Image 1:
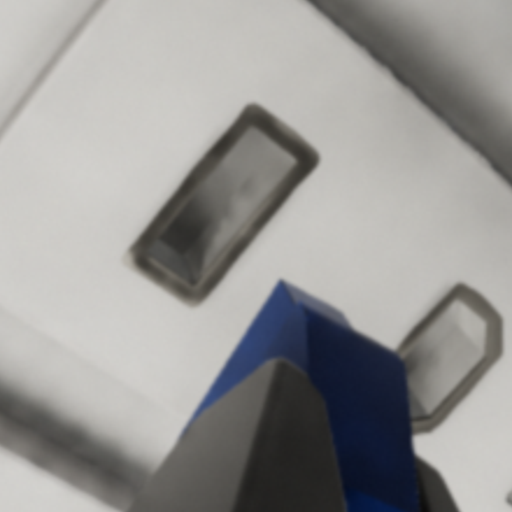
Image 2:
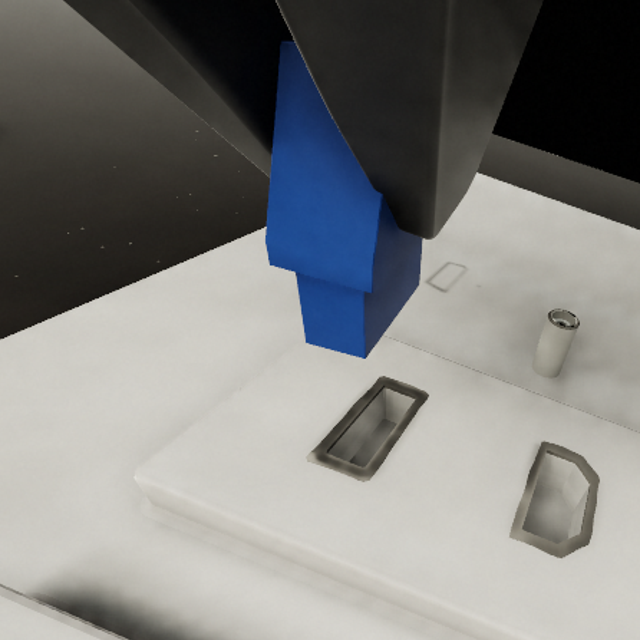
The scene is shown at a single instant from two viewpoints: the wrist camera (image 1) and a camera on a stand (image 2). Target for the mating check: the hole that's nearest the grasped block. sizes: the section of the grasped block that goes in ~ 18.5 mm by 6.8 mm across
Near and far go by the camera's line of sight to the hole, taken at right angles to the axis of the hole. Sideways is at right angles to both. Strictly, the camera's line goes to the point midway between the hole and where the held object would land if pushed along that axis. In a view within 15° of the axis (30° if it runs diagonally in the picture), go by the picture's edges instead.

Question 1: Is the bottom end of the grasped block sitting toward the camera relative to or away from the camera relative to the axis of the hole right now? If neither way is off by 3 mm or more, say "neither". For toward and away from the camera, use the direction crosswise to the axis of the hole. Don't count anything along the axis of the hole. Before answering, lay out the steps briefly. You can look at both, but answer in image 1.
Image 1: leading end at (257, 378), hole at (221, 207)
Image 2: leading end at (370, 309), hole at (375, 422)
Let g be the gap along the axis, d the offset away from image 1's camera, and s the offset to the right in image 1
s ≈ -4.1 mm
In image 1 it looks 15.2 mm out along the axis: 0.35 g + 0.94 d + 0.05 s = 15.2
In image 2 it looks 14.4 mm out along the axis: 0.65 g - 0.64 d + 0.4 s = 14.4
Solving: g = 29.9 mm, d = 5.3 mm
Final answer: away
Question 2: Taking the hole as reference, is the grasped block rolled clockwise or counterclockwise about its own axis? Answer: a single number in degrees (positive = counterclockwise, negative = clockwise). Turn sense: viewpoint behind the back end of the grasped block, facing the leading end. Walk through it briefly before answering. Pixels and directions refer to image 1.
Across its leading end, its midline runs from (206, 456) to (311, 295)
Matched to the hole, that would run from (195, 451) to (322, 302)
So it's rolled about 8° counterclockwise
Final answer: 8
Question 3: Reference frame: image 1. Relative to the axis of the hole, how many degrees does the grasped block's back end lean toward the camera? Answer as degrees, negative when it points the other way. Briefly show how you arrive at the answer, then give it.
If it were straight, the grasped block would be seen about 30° from end-on
It's seen about 29° from end-on
Its back end leans 30 - 29 = 1° toward the camera, so its leading end points away from the camera
Final answer: 1
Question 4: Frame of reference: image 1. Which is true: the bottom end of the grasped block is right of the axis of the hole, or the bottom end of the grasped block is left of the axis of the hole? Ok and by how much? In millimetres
left, 4.1 mm
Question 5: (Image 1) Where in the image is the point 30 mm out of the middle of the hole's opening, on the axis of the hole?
(277, 312)
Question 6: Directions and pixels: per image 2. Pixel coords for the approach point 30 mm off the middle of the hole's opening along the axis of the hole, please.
(375, 281)
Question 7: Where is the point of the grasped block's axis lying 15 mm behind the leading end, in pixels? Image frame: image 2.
(368, 188)
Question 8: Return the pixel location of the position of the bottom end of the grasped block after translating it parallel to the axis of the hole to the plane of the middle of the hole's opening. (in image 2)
(371, 451)
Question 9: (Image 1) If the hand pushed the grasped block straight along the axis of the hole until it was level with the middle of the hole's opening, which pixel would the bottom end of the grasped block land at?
(207, 261)
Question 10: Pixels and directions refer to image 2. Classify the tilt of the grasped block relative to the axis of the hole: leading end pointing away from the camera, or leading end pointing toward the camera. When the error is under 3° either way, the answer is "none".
none
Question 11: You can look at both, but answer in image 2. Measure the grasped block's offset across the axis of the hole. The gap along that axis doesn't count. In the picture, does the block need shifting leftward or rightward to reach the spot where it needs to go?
It needs shifting rightward.
